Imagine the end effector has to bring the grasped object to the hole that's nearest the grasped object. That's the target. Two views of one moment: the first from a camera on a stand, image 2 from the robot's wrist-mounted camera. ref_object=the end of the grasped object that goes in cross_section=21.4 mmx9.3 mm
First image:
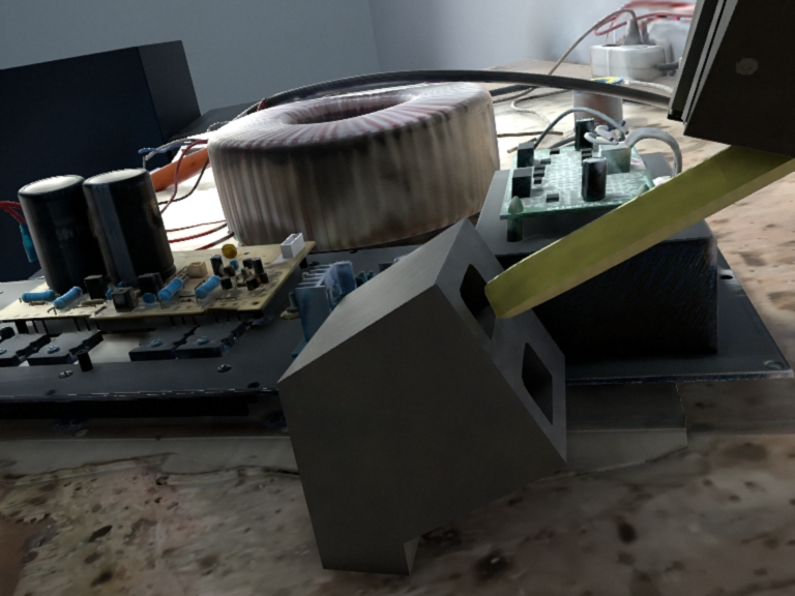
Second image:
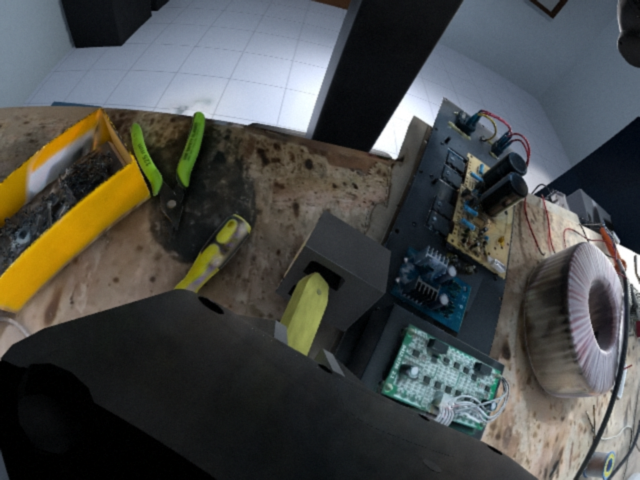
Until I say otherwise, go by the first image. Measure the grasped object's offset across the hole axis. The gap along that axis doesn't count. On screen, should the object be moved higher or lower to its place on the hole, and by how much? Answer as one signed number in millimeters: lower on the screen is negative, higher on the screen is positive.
+3.1 mm

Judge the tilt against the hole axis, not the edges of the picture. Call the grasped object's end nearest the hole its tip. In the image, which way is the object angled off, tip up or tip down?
Tip up

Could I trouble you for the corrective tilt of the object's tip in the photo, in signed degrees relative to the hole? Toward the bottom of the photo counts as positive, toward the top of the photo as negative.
+2.8°

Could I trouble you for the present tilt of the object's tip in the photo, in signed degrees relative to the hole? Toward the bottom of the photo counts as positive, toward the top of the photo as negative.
-2.8°

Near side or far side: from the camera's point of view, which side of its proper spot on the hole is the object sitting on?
Near side

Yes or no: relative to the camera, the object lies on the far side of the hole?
No

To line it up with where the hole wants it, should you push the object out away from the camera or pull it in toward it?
Push out
